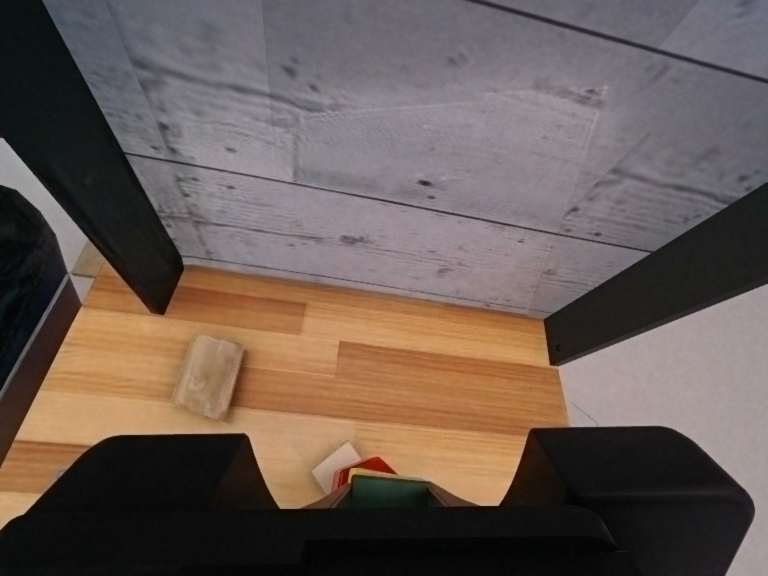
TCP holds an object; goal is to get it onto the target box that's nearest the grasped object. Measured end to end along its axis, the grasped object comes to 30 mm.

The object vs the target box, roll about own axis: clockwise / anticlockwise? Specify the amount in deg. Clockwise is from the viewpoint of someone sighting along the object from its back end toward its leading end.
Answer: 5° anticlockwise
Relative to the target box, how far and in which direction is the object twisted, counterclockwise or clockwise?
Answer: It's twisted 5° counterclockwise.
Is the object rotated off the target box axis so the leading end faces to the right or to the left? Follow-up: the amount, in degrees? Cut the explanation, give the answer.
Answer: 12° right
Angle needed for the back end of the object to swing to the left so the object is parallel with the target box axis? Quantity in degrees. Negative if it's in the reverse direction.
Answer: -12
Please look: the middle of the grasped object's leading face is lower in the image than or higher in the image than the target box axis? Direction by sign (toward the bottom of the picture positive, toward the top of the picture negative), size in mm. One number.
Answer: 0
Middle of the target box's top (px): (382, 509)
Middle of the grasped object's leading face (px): (387, 512)
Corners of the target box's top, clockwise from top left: (358, 467), (417, 479), (408, 554), (344, 543)
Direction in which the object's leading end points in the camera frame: [0.00, 0.42, 0.91]
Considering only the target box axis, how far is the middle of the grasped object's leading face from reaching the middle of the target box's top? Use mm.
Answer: Unclear when looking along the axis: roughly 0 to 14 mm. A look from the side would help.
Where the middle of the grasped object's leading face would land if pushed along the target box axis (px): (382, 509)
